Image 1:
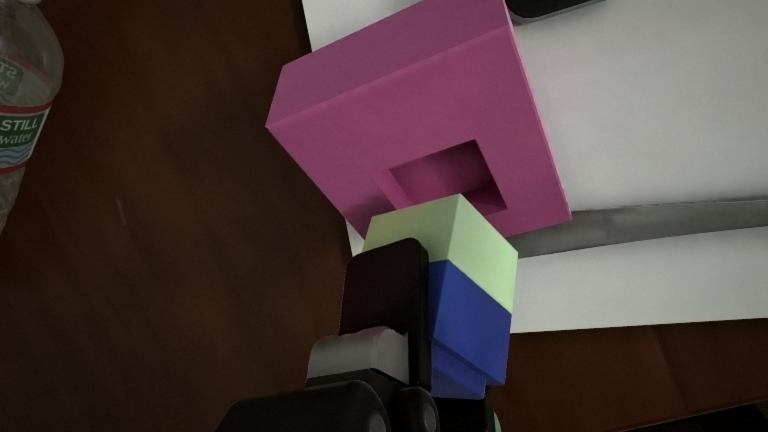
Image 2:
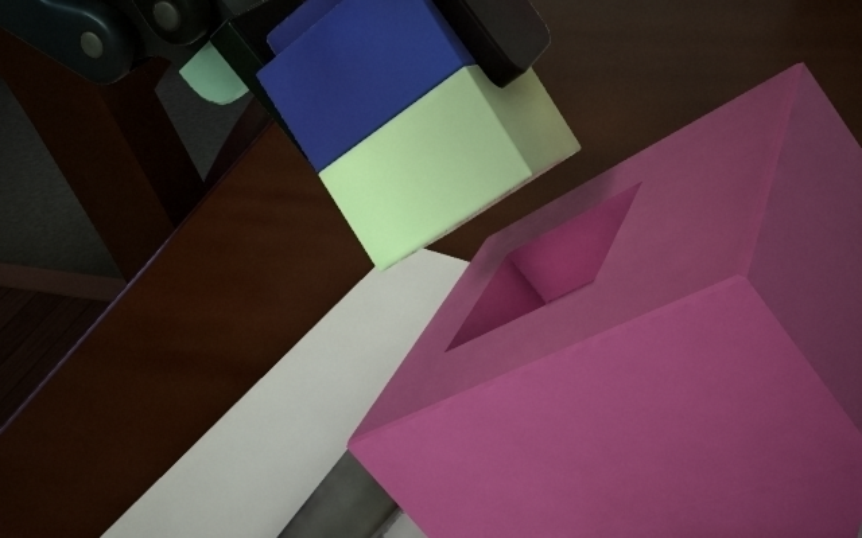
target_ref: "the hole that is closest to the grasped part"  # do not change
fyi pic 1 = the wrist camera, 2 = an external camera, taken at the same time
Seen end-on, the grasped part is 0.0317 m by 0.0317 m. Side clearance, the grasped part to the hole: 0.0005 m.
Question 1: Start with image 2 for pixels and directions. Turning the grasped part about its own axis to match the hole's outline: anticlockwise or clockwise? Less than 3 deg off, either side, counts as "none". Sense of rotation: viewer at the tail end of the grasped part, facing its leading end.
Clockwise

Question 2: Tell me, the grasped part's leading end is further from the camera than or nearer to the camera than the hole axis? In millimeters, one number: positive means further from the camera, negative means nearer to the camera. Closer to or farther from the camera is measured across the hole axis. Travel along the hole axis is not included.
2.4

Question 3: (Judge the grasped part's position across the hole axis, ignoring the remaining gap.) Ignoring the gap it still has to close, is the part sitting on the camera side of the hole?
No

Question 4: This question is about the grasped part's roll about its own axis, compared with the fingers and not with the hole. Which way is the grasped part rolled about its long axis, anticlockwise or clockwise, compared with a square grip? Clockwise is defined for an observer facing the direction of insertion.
Anticlockwise

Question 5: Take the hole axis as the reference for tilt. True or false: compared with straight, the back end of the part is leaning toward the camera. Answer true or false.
false

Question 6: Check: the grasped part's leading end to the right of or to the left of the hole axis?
Left

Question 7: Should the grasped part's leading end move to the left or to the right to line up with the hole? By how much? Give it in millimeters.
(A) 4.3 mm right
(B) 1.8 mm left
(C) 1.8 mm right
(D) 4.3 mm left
C

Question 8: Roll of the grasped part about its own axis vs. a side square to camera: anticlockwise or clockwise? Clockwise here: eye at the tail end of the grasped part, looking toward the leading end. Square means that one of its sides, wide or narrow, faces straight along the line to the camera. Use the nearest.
Clockwise
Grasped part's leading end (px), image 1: [444, 234]
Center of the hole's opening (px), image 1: [441, 192]
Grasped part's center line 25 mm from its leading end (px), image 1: [429, 312]
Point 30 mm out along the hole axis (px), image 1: [446, 273]
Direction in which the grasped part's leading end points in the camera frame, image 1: [0.23, -0.83, 0.51]
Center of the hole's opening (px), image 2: [544, 266]
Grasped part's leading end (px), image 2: [485, 208]
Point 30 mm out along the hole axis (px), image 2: [437, 131]
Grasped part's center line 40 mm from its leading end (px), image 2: [363, 13]
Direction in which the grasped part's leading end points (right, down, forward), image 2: [0.53, 0.85, 0.01]
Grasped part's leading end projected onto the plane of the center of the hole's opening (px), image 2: [533, 269]
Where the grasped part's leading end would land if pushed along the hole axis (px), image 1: [442, 198]

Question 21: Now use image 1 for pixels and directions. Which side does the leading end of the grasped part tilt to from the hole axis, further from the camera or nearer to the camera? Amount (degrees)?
Nearer, 6 deg

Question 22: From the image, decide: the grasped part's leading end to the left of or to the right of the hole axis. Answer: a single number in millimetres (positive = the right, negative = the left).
0.1

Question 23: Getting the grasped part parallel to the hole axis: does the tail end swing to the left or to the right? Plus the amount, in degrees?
Right, 13 deg

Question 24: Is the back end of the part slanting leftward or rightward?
It slants leftward.
